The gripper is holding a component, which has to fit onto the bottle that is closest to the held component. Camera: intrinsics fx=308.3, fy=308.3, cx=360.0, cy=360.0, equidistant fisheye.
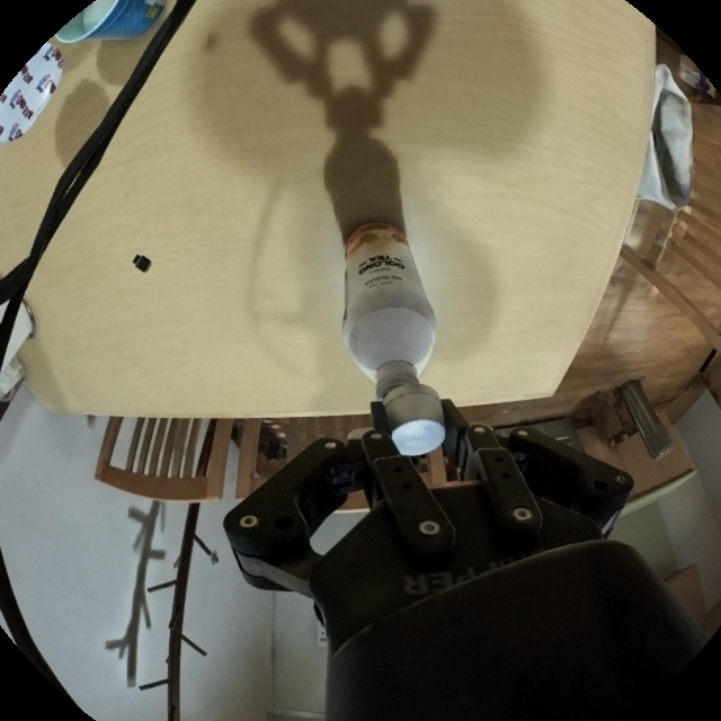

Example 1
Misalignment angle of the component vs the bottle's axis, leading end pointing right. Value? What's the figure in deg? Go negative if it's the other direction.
-2
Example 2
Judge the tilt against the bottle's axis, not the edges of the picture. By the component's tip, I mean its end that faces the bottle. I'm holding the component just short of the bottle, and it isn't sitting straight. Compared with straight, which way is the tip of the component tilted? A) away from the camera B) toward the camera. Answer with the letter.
A
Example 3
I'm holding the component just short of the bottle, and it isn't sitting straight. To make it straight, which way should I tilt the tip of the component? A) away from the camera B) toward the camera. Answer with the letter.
B
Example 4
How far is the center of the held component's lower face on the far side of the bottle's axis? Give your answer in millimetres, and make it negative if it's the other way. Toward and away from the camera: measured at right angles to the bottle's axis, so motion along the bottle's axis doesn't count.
-6.5
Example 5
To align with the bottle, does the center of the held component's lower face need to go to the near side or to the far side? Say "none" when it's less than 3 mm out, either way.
Far side
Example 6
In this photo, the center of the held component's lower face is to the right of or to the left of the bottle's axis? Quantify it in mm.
Right, 5.8 mm
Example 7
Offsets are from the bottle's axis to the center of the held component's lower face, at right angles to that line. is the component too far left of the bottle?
no
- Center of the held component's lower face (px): (410, 405)
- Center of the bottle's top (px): (399, 402)
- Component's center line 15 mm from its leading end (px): (414, 426)
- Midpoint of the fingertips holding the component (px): (409, 416)
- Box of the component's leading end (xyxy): [380, 383, 440, 425]
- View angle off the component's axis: 47°
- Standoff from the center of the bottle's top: 8.0 mm
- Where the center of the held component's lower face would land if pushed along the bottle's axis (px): (409, 394)
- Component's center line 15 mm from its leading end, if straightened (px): (414, 429)
